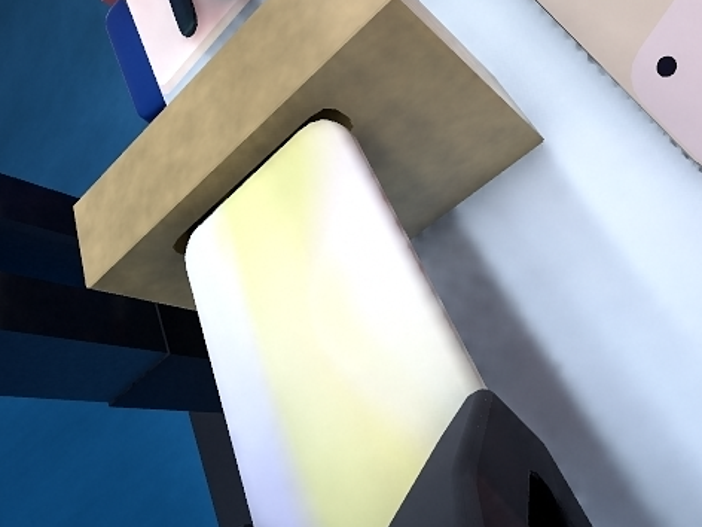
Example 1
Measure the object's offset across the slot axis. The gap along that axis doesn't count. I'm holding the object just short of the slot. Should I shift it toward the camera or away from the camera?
I should shift it away from the camera.
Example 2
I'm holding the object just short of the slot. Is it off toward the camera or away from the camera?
It's off toward the camera.
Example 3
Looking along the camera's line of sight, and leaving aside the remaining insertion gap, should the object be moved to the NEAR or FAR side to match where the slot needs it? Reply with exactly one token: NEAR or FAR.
FAR
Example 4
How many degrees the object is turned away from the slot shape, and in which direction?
2° counterclockwise
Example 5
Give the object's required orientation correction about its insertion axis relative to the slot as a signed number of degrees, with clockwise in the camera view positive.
2°
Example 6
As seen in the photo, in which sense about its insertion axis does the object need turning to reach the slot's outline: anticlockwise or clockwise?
clockwise
